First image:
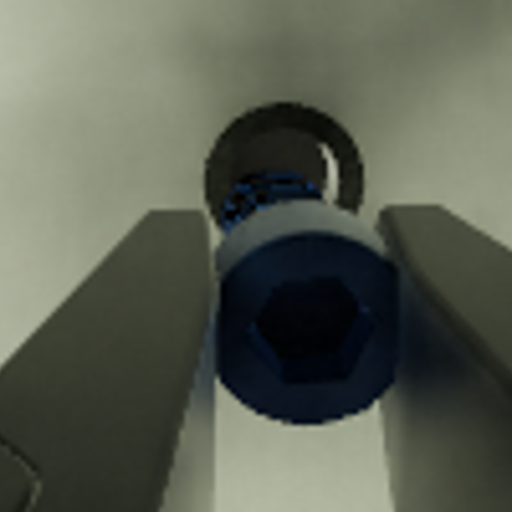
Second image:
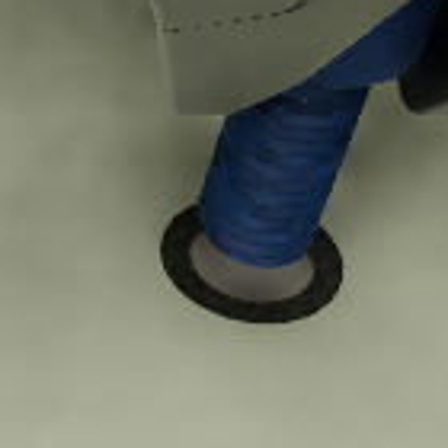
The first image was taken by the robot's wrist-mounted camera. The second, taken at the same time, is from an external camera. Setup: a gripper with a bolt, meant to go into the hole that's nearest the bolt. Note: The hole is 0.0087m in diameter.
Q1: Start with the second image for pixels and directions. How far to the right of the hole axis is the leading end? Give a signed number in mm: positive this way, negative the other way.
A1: -0.4

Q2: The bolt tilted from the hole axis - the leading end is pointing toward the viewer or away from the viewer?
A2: Away

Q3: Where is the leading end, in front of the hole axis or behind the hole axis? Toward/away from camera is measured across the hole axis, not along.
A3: In front

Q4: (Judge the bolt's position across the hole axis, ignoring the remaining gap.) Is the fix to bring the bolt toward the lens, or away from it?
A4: Away from the lens, 2.4 mm.

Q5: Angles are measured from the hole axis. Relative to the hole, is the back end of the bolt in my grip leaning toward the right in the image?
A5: Yes

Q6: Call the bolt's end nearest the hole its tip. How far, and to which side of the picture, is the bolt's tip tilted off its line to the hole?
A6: 4° to the left

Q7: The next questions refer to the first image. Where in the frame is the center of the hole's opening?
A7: (284, 182)

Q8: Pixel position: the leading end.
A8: (272, 217)

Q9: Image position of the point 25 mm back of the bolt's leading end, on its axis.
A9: (302, 310)

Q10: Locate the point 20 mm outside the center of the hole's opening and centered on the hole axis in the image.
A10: (301, 211)

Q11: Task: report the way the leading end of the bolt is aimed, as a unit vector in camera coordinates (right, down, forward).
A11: [0.03, -0.05, 1.00]

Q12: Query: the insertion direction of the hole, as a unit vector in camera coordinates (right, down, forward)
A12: [0.05, 0.07, 1.00]

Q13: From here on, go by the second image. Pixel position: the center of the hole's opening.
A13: (252, 258)

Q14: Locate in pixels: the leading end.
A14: (254, 222)

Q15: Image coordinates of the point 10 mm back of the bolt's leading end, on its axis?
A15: (286, 127)

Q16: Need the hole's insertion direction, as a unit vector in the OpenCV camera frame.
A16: [-0.28, 0.72, 0.64]

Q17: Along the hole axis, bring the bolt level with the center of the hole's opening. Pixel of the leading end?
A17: (241, 279)

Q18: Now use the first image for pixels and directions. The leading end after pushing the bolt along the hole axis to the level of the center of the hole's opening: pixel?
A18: (269, 209)
